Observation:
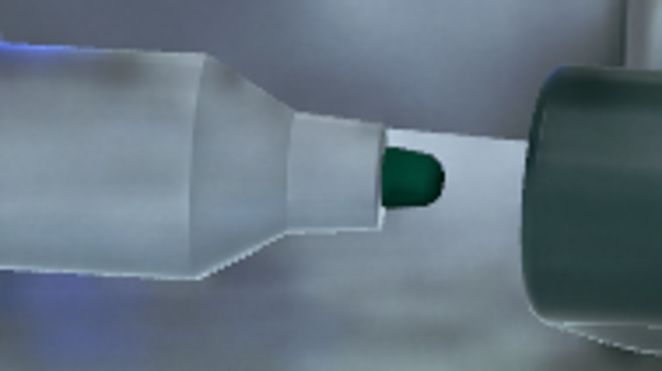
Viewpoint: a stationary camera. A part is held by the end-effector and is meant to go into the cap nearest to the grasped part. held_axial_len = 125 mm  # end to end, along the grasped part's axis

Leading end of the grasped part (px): (444, 180)
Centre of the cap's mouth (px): (547, 192)
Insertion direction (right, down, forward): [0.96, 0.08, -0.26]
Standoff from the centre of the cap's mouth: 7.0 mm
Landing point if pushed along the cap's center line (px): (548, 188)
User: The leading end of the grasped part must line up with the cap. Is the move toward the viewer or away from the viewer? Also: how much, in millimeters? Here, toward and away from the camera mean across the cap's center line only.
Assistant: Toward, 0.4 mm
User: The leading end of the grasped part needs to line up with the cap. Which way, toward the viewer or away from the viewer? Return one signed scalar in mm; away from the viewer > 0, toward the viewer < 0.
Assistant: -0.4
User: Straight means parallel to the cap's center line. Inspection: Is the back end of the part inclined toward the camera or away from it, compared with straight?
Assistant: The back end is inclined 8° toward the camera.
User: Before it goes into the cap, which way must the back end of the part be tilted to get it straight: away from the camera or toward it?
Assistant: The back end must be tilted 8° away from the camera.
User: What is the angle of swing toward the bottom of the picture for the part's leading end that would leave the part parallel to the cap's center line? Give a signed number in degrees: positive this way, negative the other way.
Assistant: 1
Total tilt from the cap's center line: 8°
